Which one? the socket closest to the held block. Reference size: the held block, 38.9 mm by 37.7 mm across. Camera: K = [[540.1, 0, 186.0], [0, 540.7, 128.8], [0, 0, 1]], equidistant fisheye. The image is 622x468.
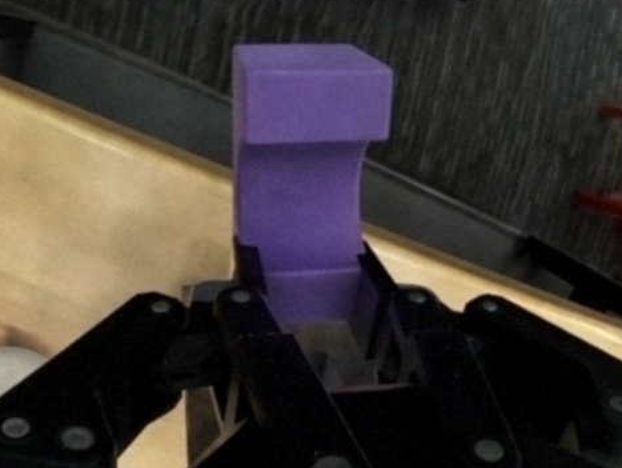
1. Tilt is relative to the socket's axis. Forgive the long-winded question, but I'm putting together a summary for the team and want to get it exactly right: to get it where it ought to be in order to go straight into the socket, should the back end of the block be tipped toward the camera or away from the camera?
Away
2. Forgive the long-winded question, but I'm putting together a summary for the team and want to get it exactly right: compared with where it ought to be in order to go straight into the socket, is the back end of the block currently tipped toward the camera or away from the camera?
Toward
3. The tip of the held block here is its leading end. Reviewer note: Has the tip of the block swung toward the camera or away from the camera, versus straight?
The tip has swung 10° away from the camera.
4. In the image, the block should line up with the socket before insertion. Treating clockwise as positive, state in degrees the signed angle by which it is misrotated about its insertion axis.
+2°
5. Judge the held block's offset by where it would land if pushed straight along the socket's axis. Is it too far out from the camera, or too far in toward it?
Too far out from the camera, 14.1 mm.
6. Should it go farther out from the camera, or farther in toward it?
Farther in toward the camera, 14.1 mm.
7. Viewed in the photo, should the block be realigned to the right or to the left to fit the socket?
Left
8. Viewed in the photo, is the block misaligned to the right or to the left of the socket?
Right
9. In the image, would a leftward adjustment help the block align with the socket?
Yes
